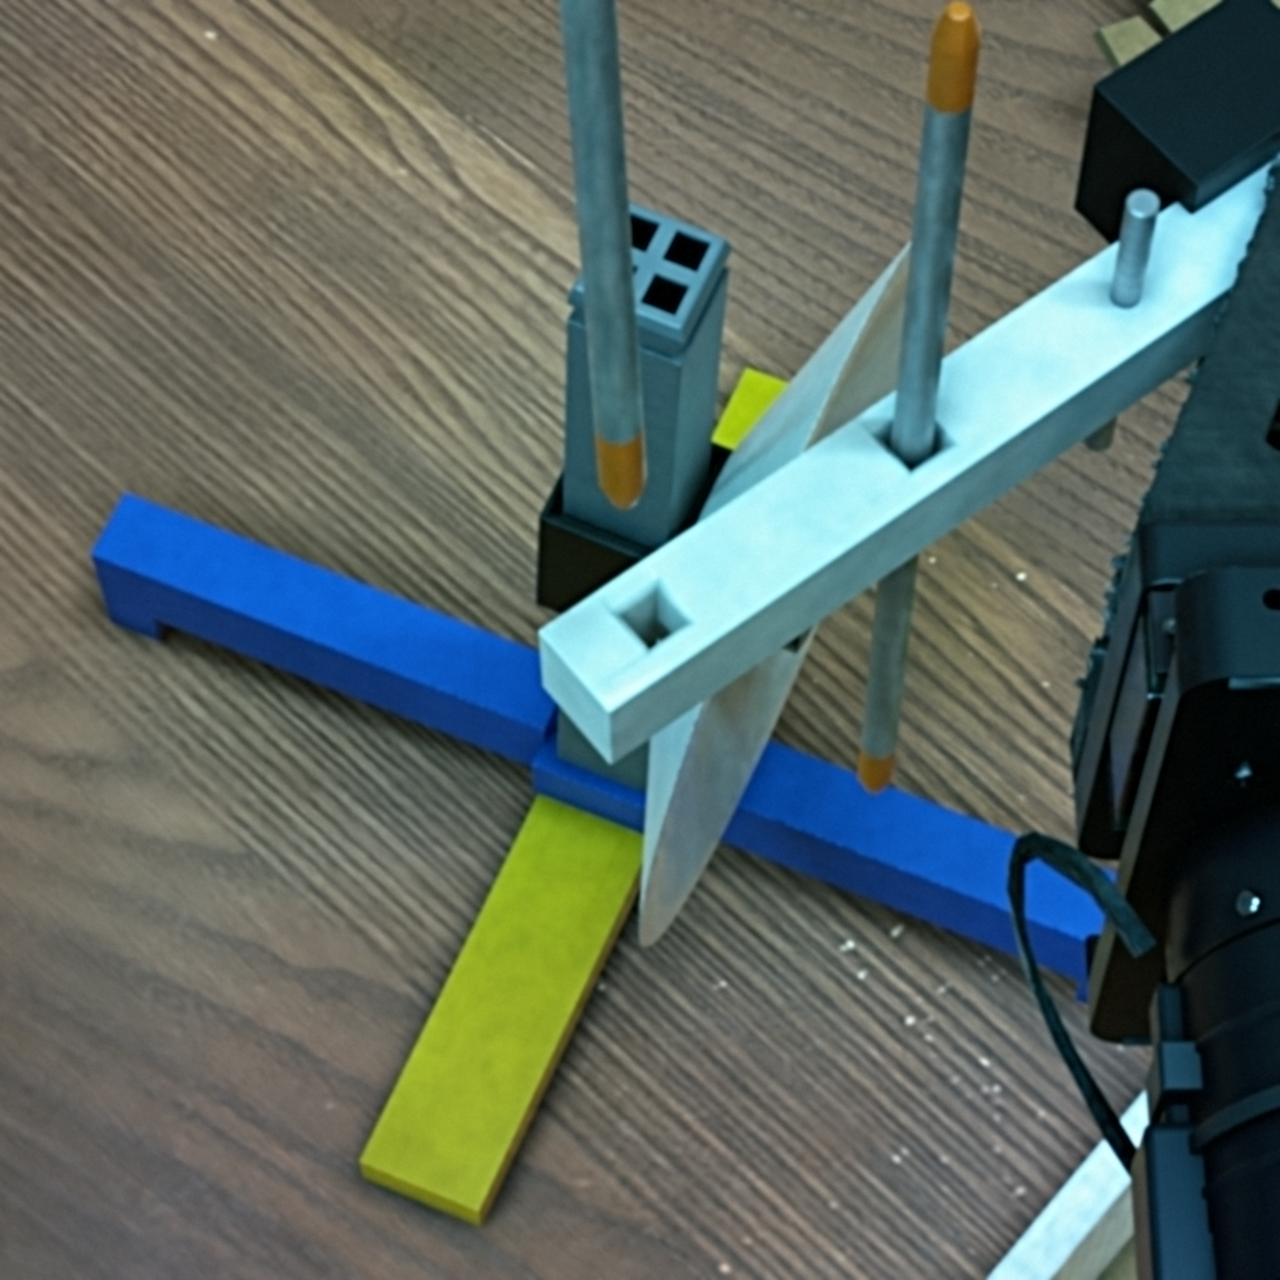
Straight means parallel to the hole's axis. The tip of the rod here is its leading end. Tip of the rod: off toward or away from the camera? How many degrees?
Toward, 7°

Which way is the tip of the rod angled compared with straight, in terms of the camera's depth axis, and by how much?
Toward the camera, 7°

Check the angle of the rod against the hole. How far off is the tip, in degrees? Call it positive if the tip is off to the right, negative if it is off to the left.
+2°

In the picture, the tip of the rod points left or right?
right

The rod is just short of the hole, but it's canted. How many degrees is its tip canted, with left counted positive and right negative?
-2°

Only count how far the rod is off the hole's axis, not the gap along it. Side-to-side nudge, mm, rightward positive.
3.2 mm

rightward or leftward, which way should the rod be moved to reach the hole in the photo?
rightward
